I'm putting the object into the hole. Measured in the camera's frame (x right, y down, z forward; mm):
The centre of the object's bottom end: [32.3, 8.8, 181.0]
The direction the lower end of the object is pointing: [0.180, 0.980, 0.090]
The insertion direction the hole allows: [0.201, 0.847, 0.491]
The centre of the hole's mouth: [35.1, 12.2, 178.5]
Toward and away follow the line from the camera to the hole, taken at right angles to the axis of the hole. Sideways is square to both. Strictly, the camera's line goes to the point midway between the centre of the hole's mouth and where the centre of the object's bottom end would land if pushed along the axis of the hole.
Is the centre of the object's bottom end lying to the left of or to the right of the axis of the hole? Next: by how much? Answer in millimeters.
2.7 mm left

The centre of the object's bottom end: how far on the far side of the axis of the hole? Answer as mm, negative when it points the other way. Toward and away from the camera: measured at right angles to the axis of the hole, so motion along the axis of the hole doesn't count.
3.7

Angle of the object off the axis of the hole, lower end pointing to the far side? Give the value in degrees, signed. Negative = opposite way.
-24

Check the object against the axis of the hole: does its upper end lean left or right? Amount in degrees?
2° left
